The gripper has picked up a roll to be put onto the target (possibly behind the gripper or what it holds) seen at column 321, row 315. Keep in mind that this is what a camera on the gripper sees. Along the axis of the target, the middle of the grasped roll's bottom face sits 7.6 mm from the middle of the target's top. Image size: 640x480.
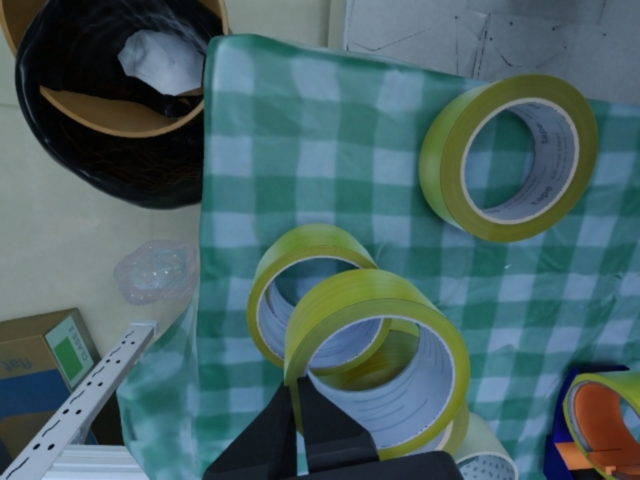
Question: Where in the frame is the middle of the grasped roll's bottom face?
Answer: (360, 339)
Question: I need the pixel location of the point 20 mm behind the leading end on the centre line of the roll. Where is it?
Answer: (369, 359)
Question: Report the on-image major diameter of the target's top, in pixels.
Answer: 148
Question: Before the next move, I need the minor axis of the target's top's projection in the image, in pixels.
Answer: 130
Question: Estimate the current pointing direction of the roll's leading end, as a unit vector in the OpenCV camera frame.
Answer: [-0.10, -0.25, 0.96]
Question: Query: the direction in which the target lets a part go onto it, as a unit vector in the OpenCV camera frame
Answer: [-0.09, -0.30, 0.95]
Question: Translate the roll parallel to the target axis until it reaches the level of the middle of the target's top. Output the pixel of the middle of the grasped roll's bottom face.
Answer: (358, 332)
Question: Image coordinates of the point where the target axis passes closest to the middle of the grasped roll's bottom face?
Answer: (322, 322)
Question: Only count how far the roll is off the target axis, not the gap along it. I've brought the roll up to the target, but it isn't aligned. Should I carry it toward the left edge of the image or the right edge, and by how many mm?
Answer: The left edge, 20 mm
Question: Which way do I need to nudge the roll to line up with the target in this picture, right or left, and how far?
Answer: Left, 20 mm
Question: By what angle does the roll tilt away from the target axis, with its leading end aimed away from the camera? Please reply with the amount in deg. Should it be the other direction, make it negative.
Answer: 3
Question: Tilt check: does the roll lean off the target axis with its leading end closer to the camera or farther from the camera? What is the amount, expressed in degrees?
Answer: 3 degrees farther
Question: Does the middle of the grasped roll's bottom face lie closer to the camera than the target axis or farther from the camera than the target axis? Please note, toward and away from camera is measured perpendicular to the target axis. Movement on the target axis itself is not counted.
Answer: Farther
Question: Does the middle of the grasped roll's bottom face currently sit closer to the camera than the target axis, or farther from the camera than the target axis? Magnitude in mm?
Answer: 19 mm farther
